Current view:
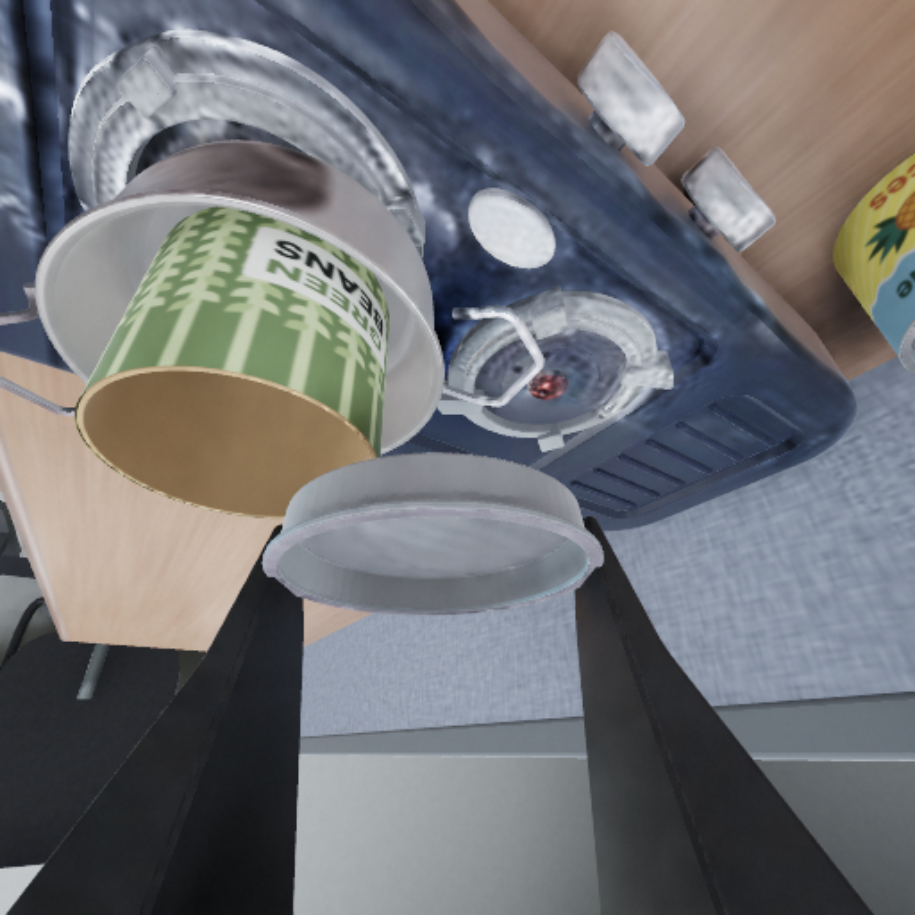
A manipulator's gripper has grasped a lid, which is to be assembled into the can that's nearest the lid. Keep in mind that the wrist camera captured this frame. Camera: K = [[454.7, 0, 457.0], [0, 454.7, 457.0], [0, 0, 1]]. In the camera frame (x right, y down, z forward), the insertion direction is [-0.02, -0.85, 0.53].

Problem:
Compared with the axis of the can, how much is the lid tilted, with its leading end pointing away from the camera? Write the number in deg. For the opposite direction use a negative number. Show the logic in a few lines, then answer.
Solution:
Leading end at [435, 526]
10 mm back along its center line: [435, 573]
If it were straight, that would be at [435, 573]
The difference has a component of 0.2 px away from the camera
At about 2.01 px/mm, that's 0.2 / 2.01 = 0.1 mm
Its tail end leans asin(0.1 / 10) = 1° that way, so its leading end points toward the camera
Final answer: -1
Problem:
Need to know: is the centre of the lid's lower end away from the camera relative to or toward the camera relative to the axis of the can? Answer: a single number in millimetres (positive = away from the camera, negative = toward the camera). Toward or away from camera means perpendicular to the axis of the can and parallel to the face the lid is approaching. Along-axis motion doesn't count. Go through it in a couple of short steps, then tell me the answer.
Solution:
Leading end at [435, 526], can at [242, 461]
Gap along the axis ≈ 18.2 mm
Pushed straight in, it lands at [435, 453]
Its miss has a component of 33.3 px toward the camera
Scale that way ≈ 2.26 px/mm
Offset = 33.3 / 2.26 = 14.7 mm
Final answer: -14.7
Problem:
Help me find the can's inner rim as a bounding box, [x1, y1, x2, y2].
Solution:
[83, 371, 373, 516]
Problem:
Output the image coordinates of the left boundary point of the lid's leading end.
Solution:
[286, 513]
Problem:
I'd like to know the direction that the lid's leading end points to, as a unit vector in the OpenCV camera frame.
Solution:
[-0.03, -0.85, 0.52]
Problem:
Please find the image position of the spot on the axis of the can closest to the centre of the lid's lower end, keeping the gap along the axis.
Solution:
[222, 534]
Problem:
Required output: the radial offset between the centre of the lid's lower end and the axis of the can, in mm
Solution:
45.1
